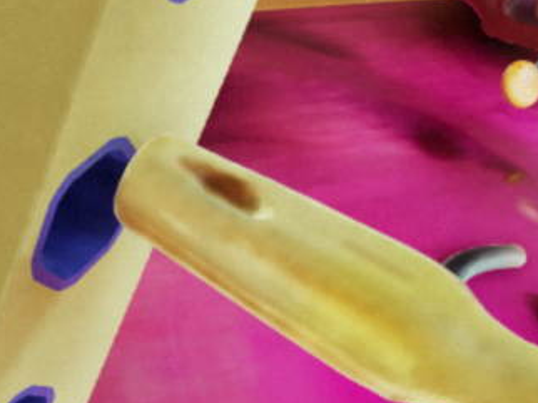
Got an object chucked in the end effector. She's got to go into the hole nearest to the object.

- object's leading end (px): [141, 176]
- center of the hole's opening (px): [91, 216]
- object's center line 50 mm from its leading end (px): [444, 352]
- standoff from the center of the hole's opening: 5.0 mm
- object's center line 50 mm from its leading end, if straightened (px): [451, 344]
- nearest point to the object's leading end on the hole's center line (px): [114, 230]
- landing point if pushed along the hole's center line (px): [117, 163]

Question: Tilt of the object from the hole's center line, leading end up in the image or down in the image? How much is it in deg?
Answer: up, 1°

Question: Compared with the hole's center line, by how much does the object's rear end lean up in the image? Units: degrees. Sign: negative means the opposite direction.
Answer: -1

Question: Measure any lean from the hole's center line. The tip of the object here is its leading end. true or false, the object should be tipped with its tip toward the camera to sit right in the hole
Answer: false

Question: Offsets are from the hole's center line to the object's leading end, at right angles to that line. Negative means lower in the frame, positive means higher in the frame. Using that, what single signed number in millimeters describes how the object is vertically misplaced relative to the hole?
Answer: +10.0 mm

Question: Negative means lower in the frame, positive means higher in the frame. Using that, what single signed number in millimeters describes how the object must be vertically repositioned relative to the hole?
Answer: -10.0 mm
